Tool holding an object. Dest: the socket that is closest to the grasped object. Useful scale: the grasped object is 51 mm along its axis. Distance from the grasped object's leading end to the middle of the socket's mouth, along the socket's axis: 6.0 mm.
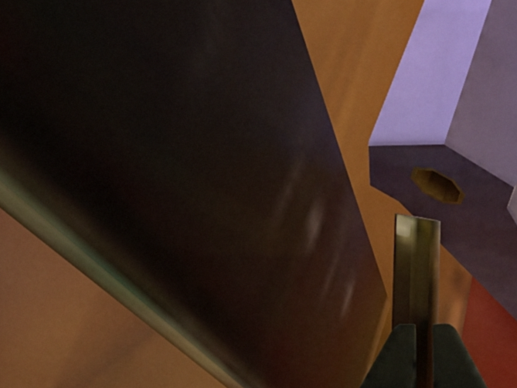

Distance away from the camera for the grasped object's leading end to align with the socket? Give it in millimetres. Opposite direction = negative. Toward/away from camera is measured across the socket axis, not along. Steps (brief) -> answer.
Leading end at (417, 213), socket at (437, 186)
Gap along the axis ≈ 6.0 mm
Pushed straight in, it lands at (428, 182)
Its miss has a component of 0.3 px towards the camera
Scale that way ≈ 2.7 px/mm
Offset = 0.3 / 2.7 = 0.1 mm
Answer: +0.1
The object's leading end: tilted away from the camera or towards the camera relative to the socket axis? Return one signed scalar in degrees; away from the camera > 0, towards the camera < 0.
-23
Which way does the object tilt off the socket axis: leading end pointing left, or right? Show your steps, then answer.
Leading end at (417, 213)
10 mm back along its center line: (416, 275)
If it were straight, that would be at (399, 269)
The difference has a component of 18.4 px right
At about 6.3 px/mm, that's 18.4 / 6.3 = 2.9 mm
Its back end leans asin(2.9 / 10) = 17° that way, so its leading end points left
Answer: Left
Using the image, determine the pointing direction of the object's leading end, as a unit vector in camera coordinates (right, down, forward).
[0.02, -0.99, 0.11]
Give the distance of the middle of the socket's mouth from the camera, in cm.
11.7 cm
